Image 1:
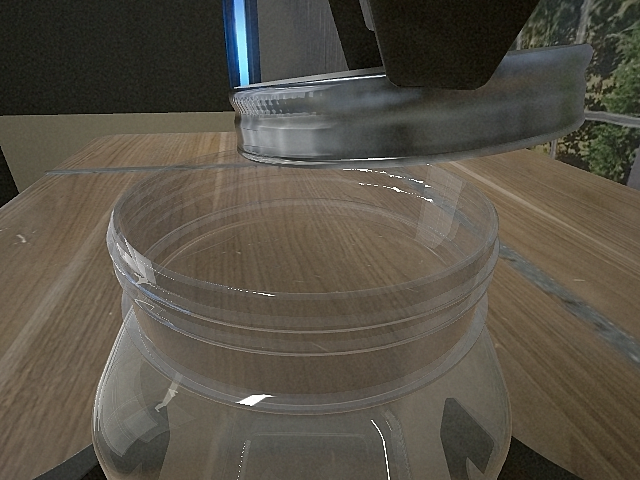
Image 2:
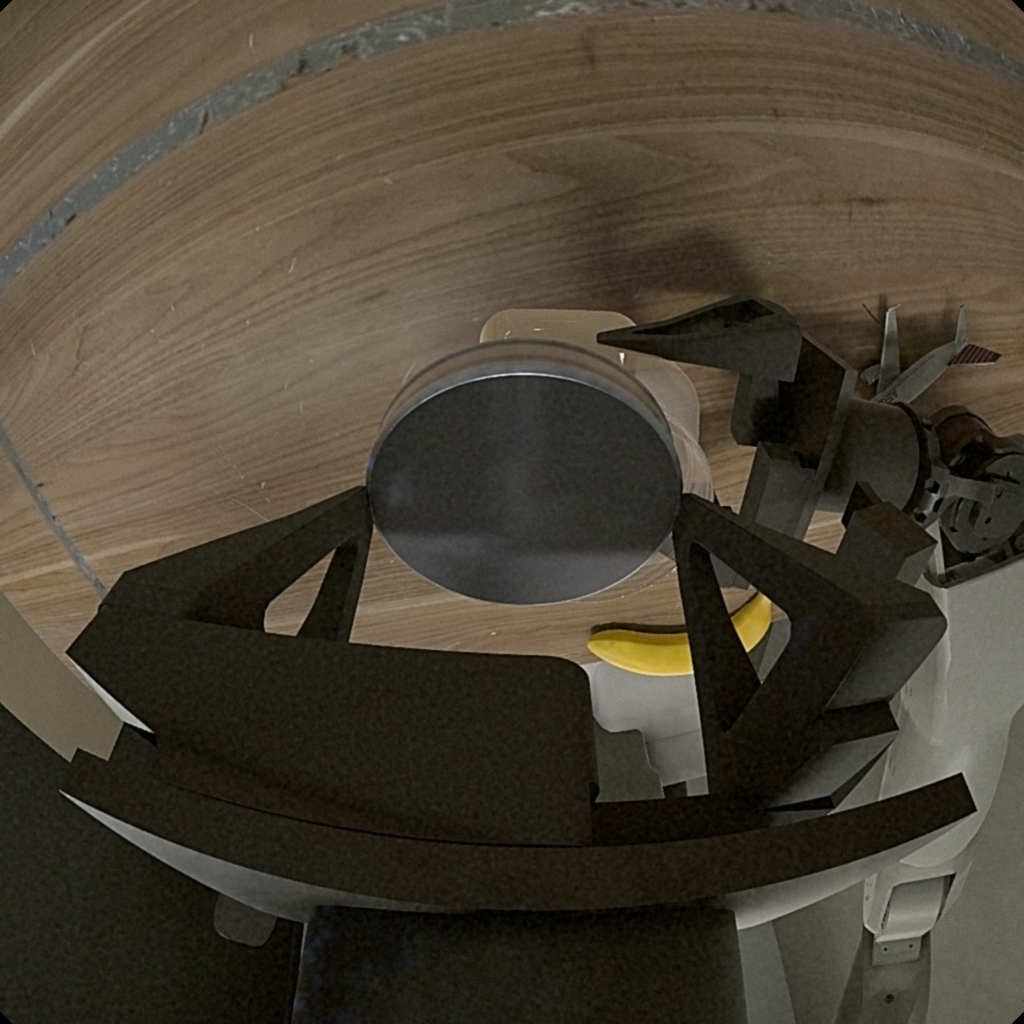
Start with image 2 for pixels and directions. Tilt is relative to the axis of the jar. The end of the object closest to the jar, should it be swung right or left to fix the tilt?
It should be swung left.
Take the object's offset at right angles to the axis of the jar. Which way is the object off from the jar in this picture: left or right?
left
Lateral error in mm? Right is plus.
-20.5 mm
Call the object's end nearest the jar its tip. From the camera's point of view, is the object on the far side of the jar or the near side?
The near side
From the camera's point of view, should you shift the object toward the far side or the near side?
The far side
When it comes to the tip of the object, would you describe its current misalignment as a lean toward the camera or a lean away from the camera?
Toward
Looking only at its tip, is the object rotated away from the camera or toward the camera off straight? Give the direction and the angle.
Toward the camera, 7°
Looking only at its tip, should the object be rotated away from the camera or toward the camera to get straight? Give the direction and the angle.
Away from the camera, 7°
